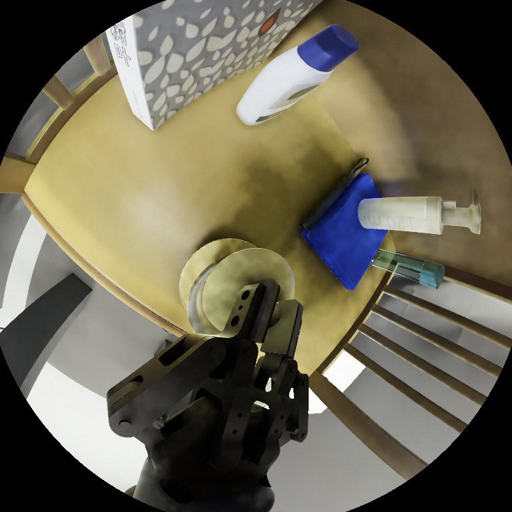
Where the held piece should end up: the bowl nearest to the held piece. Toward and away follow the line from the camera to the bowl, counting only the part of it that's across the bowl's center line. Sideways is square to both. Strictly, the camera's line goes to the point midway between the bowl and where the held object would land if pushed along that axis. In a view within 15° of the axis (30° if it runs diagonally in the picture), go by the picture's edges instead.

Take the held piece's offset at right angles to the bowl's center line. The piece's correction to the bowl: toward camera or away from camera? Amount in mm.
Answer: Away from camera, 7 mm.
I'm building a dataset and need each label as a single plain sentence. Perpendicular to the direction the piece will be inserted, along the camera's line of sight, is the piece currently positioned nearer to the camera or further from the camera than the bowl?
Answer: It is positioned nearer to the camera.
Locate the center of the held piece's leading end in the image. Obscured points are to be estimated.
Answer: (251, 296)
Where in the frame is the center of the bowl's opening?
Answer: (242, 306)
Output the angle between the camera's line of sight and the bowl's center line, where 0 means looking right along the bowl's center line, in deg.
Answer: 34°
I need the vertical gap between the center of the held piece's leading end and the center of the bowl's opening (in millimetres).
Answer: 7 mm
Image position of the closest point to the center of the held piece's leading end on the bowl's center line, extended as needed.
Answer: (245, 310)
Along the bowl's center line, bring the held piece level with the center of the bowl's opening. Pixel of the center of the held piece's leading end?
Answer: (248, 292)
